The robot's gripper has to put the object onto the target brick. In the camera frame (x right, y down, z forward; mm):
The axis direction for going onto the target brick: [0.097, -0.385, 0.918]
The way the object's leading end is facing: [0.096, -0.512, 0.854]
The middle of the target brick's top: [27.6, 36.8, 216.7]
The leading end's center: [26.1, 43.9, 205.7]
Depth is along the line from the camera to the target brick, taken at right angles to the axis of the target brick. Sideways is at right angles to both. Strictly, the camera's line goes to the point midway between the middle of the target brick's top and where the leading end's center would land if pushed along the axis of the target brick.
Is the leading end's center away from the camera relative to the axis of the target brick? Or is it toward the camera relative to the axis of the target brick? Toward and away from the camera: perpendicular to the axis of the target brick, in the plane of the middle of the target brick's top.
Away
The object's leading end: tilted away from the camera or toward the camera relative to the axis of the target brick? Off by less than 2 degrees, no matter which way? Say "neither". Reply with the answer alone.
Toward
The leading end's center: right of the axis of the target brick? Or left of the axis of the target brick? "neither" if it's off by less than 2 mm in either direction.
neither
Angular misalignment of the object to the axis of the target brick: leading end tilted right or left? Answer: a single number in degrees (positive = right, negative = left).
0.6
